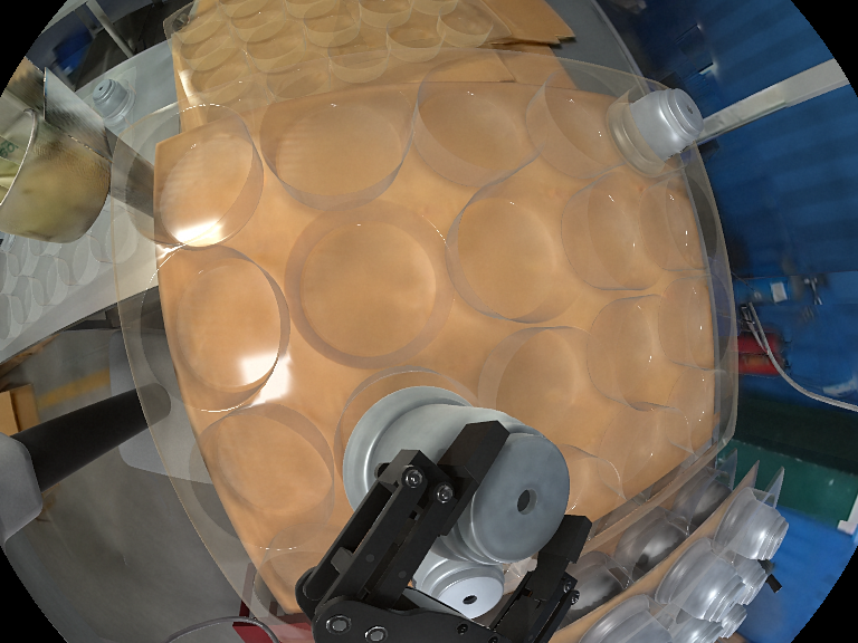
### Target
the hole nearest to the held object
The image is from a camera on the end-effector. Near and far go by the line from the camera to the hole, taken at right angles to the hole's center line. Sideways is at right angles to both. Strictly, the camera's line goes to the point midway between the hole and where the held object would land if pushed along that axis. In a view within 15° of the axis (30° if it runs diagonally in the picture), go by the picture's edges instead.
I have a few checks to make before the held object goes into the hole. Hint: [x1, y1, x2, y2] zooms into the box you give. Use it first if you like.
[190, 233, 600, 643]
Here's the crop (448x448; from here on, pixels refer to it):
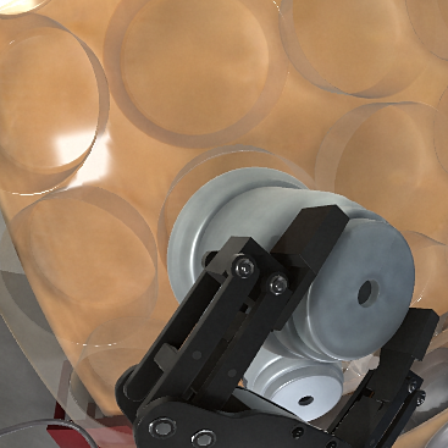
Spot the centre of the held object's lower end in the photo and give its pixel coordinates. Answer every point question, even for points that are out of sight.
(255, 255)
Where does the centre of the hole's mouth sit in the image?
(247, 238)
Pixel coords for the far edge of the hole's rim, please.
(277, 302)
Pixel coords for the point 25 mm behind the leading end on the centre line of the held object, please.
(280, 264)
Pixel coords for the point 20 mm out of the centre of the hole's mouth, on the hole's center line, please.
(253, 252)
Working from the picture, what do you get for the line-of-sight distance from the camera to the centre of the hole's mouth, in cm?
21.1 cm
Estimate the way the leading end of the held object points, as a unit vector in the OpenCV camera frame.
[-0.46, 0.21, 0.86]
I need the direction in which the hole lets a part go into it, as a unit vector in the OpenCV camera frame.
[-0.21, -0.02, 0.98]
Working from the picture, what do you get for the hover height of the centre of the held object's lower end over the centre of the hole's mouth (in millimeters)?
22
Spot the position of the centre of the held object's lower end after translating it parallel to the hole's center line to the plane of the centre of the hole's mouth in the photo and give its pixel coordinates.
(247, 238)
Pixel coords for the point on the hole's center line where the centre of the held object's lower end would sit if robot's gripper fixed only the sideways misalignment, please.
(254, 254)
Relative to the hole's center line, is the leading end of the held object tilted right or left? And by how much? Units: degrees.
19° left
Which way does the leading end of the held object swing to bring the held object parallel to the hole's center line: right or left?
right
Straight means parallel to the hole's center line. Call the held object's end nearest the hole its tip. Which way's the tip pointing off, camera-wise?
Away from the camera.
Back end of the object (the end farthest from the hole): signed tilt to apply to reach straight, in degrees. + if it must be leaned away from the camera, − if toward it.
7°
